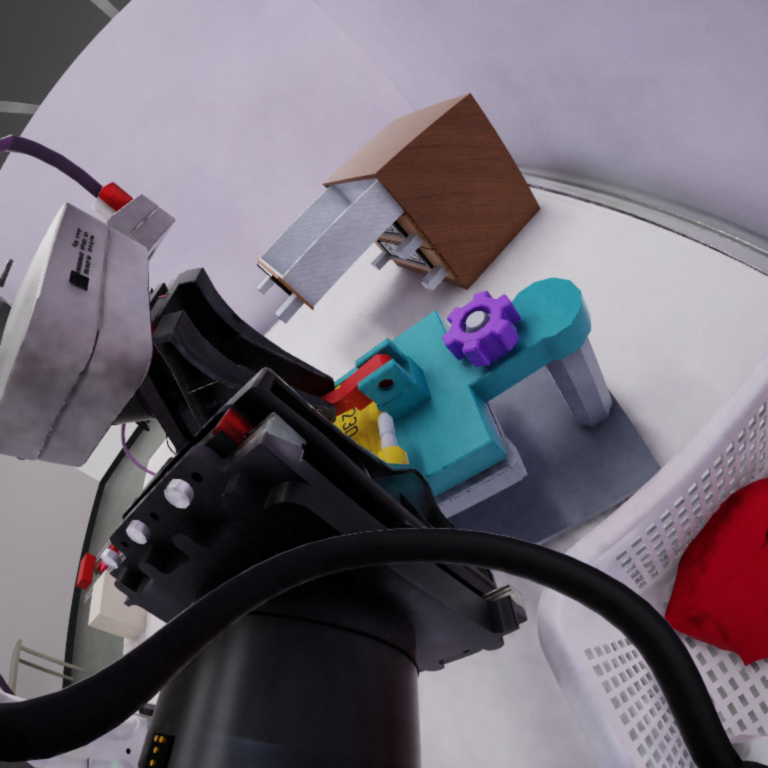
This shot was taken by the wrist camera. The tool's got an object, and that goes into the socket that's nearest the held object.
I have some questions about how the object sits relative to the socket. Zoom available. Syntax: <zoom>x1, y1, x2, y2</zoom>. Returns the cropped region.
<zoom>340, 360, 460, 480</zoom>
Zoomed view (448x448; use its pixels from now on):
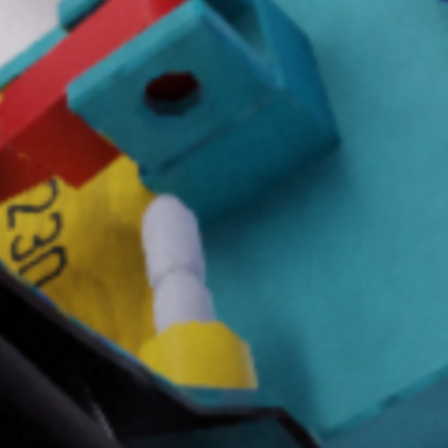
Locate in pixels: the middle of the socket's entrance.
(174, 99)
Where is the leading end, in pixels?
(165, 207)
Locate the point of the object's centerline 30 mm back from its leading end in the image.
(188, 339)
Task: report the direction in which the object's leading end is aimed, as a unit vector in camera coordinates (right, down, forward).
[-0.11, -0.55, 0.83]
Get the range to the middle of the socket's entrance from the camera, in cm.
23.8 cm
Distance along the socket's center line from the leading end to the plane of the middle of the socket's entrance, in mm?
18.9 mm
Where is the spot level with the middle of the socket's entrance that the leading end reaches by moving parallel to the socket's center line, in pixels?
(151, 124)
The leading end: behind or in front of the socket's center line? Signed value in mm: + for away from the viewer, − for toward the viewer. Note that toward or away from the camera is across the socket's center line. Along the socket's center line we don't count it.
4.7
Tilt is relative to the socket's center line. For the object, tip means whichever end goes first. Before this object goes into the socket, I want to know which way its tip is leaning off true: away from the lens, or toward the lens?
Away from the lens
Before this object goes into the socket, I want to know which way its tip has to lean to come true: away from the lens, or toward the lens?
Toward the lens
